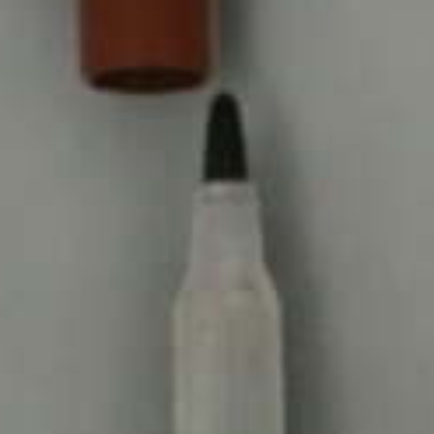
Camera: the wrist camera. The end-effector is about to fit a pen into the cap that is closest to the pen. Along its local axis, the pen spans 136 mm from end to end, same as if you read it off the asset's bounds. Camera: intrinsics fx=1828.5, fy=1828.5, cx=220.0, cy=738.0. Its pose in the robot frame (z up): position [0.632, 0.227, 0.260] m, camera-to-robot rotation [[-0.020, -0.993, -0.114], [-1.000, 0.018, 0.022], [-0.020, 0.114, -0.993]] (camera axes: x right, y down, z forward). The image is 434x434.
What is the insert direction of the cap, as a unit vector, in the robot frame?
[1.00, 0.00, 0.03]

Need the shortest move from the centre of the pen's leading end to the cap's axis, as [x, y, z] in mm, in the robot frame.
[0.1, 6.1, -2.7]

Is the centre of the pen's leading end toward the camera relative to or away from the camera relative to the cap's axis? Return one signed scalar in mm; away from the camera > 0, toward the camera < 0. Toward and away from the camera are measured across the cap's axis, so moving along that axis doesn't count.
-2.9

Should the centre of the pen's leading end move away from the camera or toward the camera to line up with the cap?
Away

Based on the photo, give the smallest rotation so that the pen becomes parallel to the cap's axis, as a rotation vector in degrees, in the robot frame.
[0, -4, 0]

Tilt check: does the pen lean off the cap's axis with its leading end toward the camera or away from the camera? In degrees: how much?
4.2° away

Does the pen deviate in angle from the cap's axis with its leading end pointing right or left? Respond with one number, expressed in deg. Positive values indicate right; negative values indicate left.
0.3

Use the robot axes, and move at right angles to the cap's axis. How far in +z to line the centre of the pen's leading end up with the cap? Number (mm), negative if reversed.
-2.7

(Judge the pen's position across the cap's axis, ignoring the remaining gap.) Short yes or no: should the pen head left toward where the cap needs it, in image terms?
Yes

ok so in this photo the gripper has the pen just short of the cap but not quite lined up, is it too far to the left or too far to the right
too far to the right

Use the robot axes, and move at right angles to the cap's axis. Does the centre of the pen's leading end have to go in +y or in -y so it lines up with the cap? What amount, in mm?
6.1 mm +y
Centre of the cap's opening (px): (147, 81)
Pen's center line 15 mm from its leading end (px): (227, 288)
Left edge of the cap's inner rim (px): (89, 82)
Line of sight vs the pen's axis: 74.6°
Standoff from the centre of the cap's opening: 1.6 mm
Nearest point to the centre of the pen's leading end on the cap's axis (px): (148, 101)
